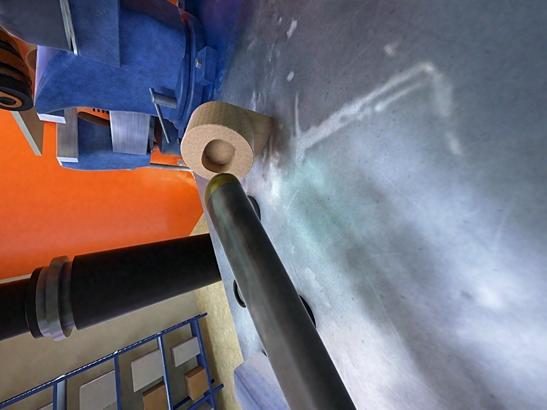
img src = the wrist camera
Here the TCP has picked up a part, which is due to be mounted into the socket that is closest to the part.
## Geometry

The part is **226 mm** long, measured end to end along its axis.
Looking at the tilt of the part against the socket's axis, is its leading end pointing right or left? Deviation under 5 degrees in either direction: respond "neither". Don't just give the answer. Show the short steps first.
Leading end at (219, 187)
50 mm back along its center line: (249, 252)
If it were straight, that would be at (209, 259)
The difference has a component of 38.7 px right
At about 1.94 px/mm, that's 38.7 / 1.94 = 19.9 mm
Its tail end leans asin(19.9 / 50) = 23° that way, so its leading end points left
So: left

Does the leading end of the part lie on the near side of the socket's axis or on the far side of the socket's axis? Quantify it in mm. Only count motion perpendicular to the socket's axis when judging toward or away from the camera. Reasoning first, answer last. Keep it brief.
Leading end at (219, 187), socket at (218, 157)
Gap along the axis ≈ 28.1 mm
Pushed straight in, it lands at (222, 160)
Its miss has a component of 1.6 px to the far side
Scale that way ≈ 1.04 px/mm
Offset = 1.6 / 1.04 = 1.5 mm
So: far side, 1.5 mm
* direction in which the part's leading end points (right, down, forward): [-0.46, -0.75, 0.47]
